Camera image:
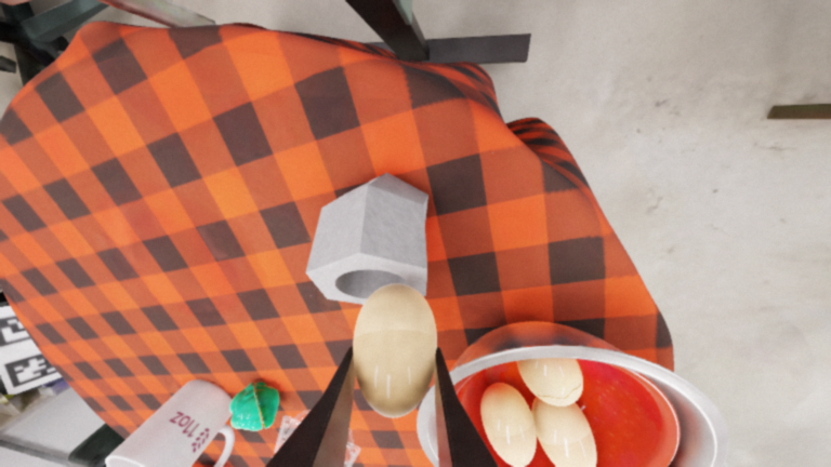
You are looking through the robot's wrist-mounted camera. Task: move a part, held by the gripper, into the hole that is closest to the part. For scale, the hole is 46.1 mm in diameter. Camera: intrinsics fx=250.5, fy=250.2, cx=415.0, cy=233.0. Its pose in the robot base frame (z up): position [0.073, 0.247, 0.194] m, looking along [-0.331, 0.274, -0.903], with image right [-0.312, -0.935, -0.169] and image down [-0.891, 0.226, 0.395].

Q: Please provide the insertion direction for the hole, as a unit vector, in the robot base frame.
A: [0.54, 0.00, -0.84]
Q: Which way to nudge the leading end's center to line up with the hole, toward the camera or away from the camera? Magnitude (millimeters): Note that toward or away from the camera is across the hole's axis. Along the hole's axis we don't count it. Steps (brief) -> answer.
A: Leading end at [396, 286], hole at [372, 286]
Gap along the axis ≈ 3.8 mm
Pushed straight in, it lands at [396, 280]
Its miss has a component of 6.3 px toward the camera
Scale that way ≈ 0.66 px/mm
Offset = 6.3 / 0.66 = 9.5 mm
So: away, 9.5 mm
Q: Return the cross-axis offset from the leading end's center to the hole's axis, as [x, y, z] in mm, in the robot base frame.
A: [-1.1, 18.1, -0.7]
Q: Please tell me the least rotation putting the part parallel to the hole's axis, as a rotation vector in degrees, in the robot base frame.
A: [0, 1, 0]
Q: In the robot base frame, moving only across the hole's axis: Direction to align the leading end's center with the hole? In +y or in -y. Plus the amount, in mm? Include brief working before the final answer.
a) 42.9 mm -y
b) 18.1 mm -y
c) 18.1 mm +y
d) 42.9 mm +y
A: Move right ≈ -15.4 mm, along [-0.39, -0.89, -0.25]
Move away from the camera ≈ 9.6 mm, along [-0.74, 0.46, -0.48]
y: -15.4 × -0.89 + 9.6 × 0.46 = 18.1 mm
So: c
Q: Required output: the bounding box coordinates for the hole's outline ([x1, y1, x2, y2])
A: [335, 269, 407, 299]
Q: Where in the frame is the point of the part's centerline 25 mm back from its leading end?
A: [395, 328]
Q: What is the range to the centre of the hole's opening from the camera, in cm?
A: 16.8 cm
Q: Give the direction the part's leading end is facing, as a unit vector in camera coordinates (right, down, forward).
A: [-0.03, -0.82, 0.57]
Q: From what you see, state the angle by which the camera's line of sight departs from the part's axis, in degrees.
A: 67°
